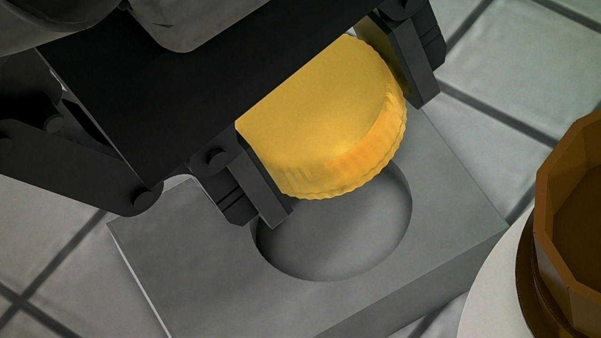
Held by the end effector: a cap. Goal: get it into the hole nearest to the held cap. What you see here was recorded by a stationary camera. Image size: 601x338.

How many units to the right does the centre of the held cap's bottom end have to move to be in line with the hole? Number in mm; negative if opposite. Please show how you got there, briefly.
Leading end at [327, 127], hole at [330, 210]
Gap along the axis ≈ 31.2 mm
Pushed straight in, it lands at [348, 197]
Its miss has a component of 20.8 px to the right
Scale that way ≈ 3.97 px/mm
Offset = 20.8 / 3.97 = 5.2 mm
=> -5.2
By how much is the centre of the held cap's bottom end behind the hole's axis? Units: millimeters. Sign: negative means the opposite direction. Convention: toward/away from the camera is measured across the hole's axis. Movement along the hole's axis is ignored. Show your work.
Leading end at [327, 127], hole at [330, 210]
Gap along the axis ≈ 31.2 mm
Pushed straight in, it lands at [348, 197]
Its miss has a component of 6.6 px away from the viewer
Scale that way ≈ 3.29 px/mm
Offset = 6.6 / 3.29 = 2.0 mm
=> 2.0
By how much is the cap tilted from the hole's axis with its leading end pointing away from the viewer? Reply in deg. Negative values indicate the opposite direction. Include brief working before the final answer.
Leading end at [327, 127]
10 mm back along its center line: [314, 105]
If it were straight, that would be at [320, 103]
The difference has a component of 0.3 px toward the viewer
At about 3.4 px/mm, that's 0.3 / 3.4 = 0.1 mm
Its upper end leans asin(0.1 / 10) = 1° that way, so its leading end points away from the viewer
=> 1
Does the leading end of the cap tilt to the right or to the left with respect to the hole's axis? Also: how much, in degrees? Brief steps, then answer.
Leading end at [327, 127]
10 mm back along its center line: [314, 105]
If it were straight, that would be at [320, 103]
The difference has a component of 6.5 px to the left
At about 4.26 px/mm, that's 6.5 / 4.26 = 1.5 mm
Its upper end leans asin(1.5 / 10) = 9° that way, so its leading end points to the right
=> right, 9°
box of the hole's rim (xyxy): [249, 141, 412, 281]
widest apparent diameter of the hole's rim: 165 px
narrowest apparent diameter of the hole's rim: 136 px
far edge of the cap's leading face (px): [307, 64]
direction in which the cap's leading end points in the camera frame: [0.32, 0.49, 0.81]
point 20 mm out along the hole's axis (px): [316, 166]
